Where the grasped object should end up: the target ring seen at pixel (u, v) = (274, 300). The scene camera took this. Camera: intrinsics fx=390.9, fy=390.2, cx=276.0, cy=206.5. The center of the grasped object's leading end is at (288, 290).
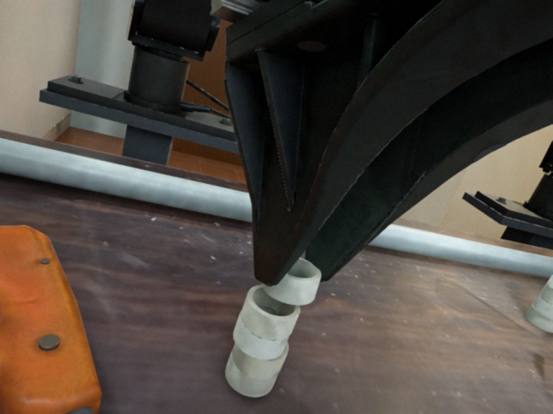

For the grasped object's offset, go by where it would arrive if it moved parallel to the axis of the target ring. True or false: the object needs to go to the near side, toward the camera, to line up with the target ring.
True

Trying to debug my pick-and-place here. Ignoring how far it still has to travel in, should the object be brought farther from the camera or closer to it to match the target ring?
Closer

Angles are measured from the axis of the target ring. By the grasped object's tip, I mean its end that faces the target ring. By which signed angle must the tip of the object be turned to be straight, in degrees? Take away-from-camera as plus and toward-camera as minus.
+4.1°

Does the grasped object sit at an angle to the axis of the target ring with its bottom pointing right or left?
right

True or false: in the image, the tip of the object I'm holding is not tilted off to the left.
True

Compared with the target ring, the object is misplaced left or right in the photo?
Right

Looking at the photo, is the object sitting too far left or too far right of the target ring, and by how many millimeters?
Too far right, 3.5 mm
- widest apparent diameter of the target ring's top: 56 px
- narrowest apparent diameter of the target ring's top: 31 px
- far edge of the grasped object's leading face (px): (292, 279)
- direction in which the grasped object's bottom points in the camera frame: [-0.24, 0.93, 0.28]
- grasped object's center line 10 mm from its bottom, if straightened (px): (296, 269)
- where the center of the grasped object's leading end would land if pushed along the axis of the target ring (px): (285, 297)
